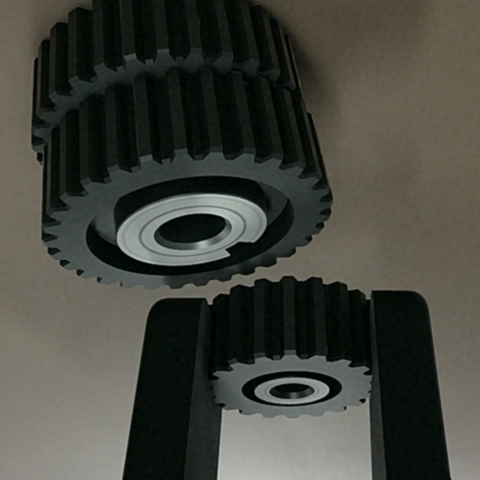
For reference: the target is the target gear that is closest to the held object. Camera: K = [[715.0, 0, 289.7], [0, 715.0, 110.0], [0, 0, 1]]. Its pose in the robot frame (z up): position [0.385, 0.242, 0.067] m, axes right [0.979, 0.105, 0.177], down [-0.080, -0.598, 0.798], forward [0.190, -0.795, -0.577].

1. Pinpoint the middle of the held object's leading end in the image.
(289, 315)

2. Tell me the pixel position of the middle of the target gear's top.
(192, 232)

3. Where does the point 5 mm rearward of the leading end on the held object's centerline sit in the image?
(290, 353)

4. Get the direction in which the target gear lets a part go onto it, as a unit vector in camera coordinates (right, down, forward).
[-0.18, -0.80, 0.58]

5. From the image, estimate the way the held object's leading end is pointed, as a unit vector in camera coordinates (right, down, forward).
[-0.03, -0.76, 0.65]

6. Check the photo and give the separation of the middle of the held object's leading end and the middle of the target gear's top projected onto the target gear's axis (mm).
5.3 mm

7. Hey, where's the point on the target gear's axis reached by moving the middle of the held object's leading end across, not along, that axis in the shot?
(197, 275)

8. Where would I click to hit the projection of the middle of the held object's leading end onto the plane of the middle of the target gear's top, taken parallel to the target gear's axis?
(282, 277)

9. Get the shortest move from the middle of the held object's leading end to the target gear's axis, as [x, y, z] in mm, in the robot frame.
[-12.0, 16.1, 0.0]

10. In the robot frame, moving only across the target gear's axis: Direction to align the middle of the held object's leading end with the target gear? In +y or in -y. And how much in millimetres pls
+y, 16.1 mm

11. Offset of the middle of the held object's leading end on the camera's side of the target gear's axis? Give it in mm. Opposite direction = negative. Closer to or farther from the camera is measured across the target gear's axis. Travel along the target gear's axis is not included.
-17.4

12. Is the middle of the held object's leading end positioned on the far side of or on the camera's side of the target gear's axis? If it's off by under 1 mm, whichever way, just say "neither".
far side

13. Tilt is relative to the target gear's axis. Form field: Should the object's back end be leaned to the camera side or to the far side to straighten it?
The back end should be leaned 5° to the far side.

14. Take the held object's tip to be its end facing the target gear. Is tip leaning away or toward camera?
away

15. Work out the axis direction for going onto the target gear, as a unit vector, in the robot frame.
[0.00, 0.00, -1.00]

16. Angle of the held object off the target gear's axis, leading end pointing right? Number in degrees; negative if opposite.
9

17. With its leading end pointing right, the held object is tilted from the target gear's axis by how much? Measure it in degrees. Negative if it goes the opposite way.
9

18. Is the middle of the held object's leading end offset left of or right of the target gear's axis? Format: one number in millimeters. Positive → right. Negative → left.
10.0
